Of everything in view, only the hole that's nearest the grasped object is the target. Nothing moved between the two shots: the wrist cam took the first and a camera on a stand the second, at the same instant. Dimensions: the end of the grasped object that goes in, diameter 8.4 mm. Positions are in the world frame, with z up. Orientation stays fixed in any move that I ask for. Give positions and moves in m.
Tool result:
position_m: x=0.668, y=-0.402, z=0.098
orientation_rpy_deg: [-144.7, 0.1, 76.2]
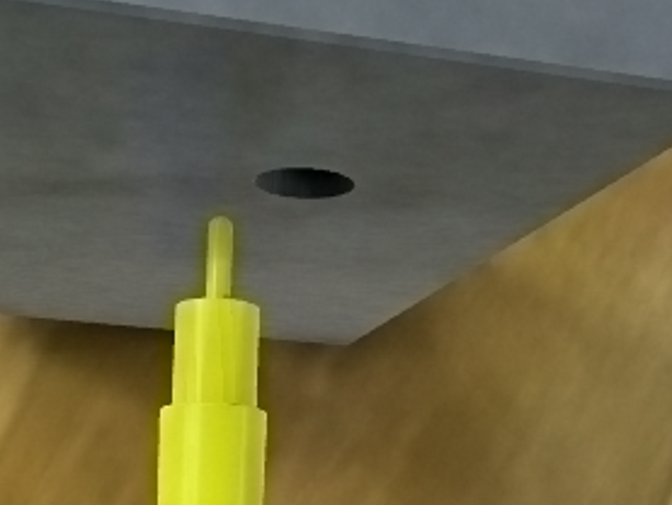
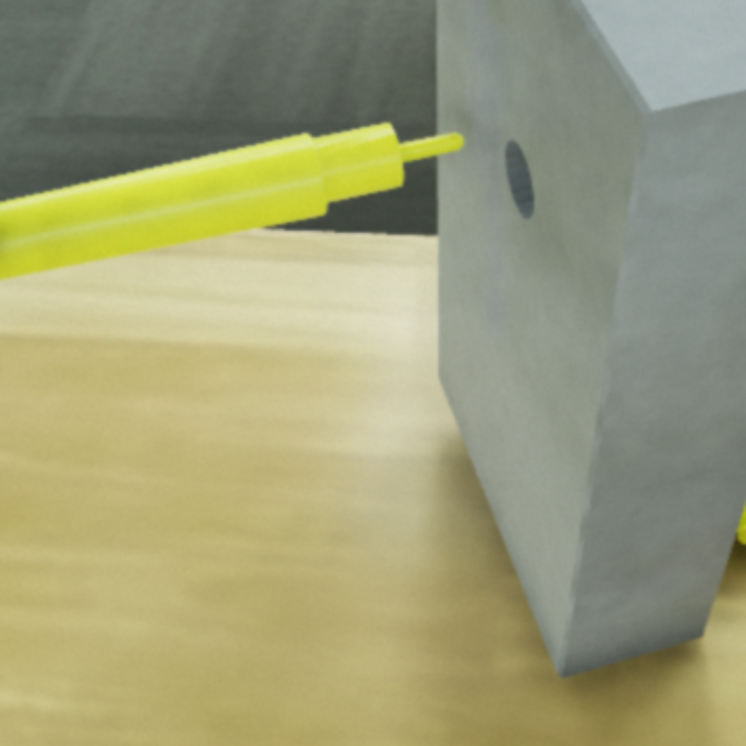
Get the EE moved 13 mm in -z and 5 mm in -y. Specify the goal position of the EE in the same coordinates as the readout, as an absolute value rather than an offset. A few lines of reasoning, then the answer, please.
Now at x=0.668, y=-0.402, z=0.098
Move by x=0.000, y=-0.005, z=-0.013
x: 0.668 + 0.000 = 0.668
y: -0.402 - 0.005 = -0.407
z: 0.098 - 0.013 = 0.085
So: x=0.668, y=-0.407, z=0.085
